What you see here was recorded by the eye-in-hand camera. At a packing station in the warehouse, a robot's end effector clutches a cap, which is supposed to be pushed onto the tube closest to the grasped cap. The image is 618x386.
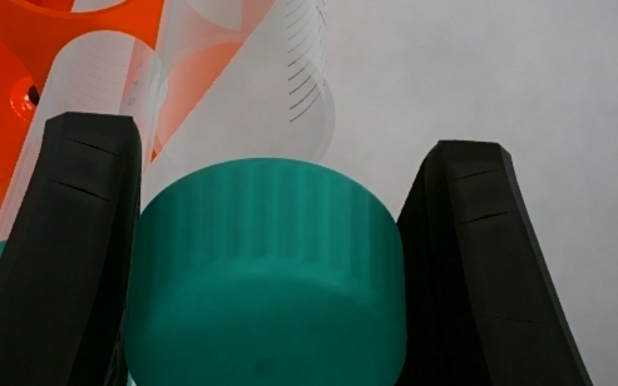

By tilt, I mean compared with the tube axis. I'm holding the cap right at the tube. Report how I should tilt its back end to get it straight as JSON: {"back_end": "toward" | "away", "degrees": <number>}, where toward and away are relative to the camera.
{"back_end": "toward", "degrees": 8}

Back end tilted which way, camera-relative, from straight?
Away from the camera.

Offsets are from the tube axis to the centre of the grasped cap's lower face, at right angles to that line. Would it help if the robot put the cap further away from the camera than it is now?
No
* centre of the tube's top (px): (240, 119)
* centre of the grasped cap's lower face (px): (266, 258)
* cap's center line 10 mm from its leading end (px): (265, 358)
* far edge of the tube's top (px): (240, 199)
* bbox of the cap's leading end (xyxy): [129, 155, 402, 345]
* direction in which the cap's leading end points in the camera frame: [-0.02, -0.68, 0.73]
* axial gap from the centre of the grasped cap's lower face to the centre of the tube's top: 16 mm
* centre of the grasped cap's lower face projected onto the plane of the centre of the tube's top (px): (265, 147)
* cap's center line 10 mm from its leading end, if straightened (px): (267, 344)
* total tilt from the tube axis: 8°
